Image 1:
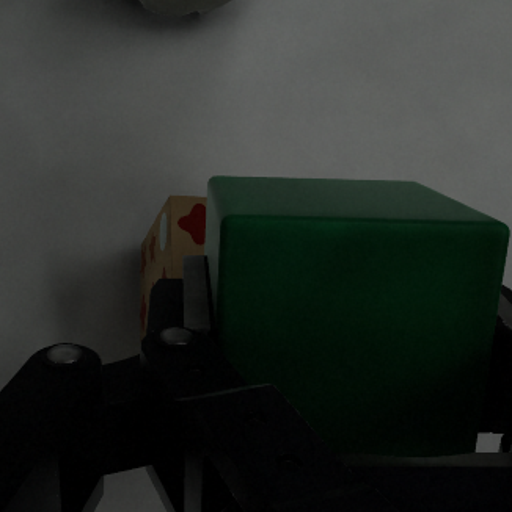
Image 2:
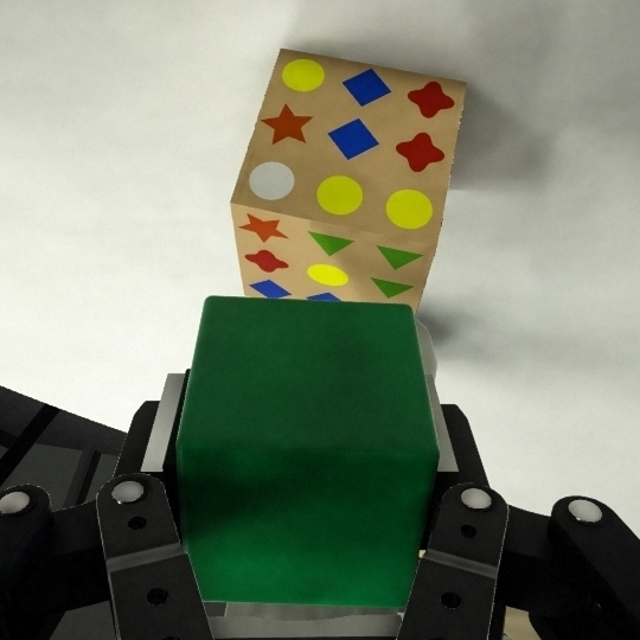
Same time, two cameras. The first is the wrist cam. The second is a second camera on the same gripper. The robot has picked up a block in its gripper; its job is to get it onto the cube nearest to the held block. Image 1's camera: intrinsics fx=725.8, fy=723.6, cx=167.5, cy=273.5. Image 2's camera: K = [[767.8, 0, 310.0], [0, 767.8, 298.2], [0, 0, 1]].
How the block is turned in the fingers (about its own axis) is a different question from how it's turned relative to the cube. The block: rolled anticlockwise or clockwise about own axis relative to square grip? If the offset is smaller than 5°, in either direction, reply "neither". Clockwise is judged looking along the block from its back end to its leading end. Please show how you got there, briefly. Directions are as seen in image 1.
Across its leading end, its midline runs from [203, 275] to [406, 281]
Square in the fingers, that would run from [203, 278] to [406, 278]
So it's rolled about 1° clockwise
Answer: neither
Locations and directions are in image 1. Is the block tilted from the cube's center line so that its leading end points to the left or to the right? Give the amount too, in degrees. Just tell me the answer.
right, 10°
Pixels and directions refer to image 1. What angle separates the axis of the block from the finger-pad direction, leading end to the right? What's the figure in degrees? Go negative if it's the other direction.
0
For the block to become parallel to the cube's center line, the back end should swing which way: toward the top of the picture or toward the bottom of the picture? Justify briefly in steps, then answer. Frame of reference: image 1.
Leading end at [305, 278]
30 mm back along its center line: [331, 319]
If it were straight, that would be at [361, 245]
The difference has a component of 71.0 px toward the bottom of the picture
At about 4.75 px/mm, that's 71.0 / 4.75 = 14.9 mm
Its back end leans asin(14.9 / 30) = 30° that way, so its leading end points toward the top of the picture
Answer: up
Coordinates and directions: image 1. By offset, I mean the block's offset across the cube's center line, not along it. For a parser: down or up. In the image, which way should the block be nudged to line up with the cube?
up
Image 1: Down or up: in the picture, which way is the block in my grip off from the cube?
down
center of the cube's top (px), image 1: [262, 285]
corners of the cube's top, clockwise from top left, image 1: [169, 192], [342, 203], [355, 379], [172, 377]
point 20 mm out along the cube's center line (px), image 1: [287, 269]
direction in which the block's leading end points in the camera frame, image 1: [0.00, -0.28, 0.96]
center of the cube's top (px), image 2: [328, 274]
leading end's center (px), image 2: [304, 375]
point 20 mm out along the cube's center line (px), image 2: [312, 339]
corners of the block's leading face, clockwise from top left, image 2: [204, 291], [413, 301], [389, 448], [209, 441]
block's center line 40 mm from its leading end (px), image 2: [303, 498]
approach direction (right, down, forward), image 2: [0.22, -0.88, 0.42]
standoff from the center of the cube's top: 32.6 mm
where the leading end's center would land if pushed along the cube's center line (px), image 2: [331, 266]
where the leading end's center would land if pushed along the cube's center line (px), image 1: [261, 304]
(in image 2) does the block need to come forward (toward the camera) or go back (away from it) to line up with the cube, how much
back, 5.5 mm
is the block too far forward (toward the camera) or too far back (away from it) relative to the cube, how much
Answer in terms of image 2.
too far forward, 5.5 mm
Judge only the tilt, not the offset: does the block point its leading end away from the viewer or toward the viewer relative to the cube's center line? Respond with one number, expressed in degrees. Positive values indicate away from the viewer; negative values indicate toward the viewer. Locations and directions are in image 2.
31
